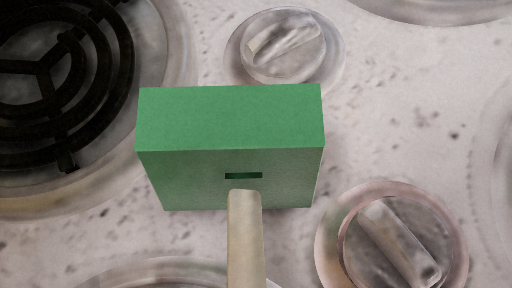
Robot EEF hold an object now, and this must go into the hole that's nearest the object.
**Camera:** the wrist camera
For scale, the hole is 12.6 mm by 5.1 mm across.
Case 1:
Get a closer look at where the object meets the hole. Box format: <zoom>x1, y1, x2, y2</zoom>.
<zoom>170, 108, 350, 288</zoom>
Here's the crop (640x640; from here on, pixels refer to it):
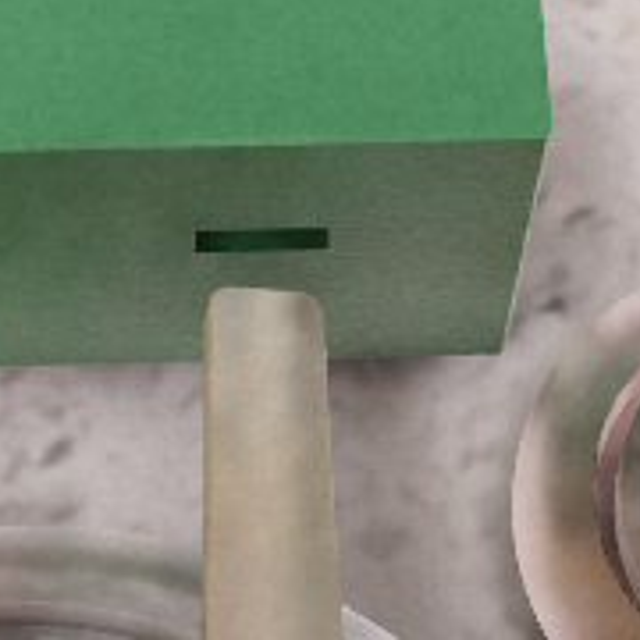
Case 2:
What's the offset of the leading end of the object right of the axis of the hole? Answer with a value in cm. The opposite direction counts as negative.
+0.02
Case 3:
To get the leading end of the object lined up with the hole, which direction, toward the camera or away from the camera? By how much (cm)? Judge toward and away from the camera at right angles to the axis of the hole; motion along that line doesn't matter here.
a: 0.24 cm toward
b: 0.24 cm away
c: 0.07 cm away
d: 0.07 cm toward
b
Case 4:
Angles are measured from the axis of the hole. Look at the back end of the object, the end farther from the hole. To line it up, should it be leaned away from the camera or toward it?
Away
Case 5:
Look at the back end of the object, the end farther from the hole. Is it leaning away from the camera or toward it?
Toward it
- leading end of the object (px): (263, 297)
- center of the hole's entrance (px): (260, 240)
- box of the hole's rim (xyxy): [190, 227, 328, 252]
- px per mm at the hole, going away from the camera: 4.3
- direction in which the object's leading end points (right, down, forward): [-0.01, -0.85, 0.52]
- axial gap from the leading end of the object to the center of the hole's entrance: 0.66 cm
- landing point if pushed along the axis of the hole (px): (263, 230)
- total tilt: 5°
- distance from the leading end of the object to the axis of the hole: 0.24 cm
